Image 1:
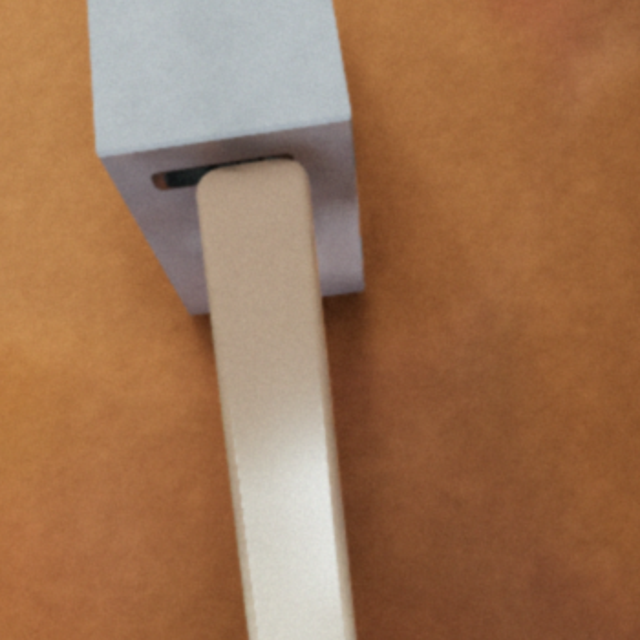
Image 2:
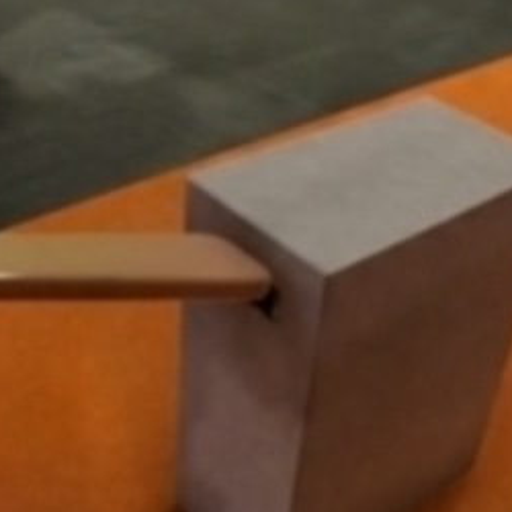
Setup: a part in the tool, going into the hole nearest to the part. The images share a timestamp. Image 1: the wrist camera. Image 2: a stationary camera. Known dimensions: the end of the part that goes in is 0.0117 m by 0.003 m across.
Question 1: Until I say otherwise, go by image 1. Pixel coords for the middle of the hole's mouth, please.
(223, 172)

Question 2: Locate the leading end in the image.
(250, 169)

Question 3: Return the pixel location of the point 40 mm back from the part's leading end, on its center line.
(291, 531)

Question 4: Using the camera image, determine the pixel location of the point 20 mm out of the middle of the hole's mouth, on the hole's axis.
(244, 354)

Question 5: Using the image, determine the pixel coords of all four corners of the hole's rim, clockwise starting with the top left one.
(161, 173), (281, 155), (284, 171), (167, 188)

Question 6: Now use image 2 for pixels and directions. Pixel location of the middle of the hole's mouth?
(239, 279)

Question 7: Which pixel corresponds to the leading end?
(246, 266)

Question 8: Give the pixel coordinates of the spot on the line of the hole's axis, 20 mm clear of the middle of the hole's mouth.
(105, 335)

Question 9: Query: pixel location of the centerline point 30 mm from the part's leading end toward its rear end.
(36, 267)

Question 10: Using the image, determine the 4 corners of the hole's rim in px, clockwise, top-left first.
(208, 240), (275, 290), (272, 319), (207, 268)

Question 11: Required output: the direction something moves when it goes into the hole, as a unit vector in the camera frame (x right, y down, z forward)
[0.79, -0.29, 0.54]

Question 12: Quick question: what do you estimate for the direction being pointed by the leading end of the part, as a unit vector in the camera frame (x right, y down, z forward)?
[0.71, 0.04, 0.70]

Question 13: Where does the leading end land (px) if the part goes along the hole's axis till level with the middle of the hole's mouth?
(258, 260)

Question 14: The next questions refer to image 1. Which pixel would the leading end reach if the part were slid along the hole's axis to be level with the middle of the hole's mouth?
(248, 151)

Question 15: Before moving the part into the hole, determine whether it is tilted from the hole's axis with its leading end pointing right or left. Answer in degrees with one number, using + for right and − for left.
1

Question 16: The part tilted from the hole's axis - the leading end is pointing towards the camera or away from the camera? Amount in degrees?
away, 21°

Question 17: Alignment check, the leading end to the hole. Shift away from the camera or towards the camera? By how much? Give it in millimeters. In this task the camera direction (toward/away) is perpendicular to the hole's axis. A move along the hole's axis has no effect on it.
away, 4.9 mm

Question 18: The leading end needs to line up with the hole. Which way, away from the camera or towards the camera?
away

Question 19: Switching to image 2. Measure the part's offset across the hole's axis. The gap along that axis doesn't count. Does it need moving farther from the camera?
Yes.

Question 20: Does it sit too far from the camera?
No.

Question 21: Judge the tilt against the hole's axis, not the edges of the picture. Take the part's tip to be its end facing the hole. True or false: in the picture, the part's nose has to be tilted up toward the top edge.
True

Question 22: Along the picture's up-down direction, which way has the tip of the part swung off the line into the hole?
Downward
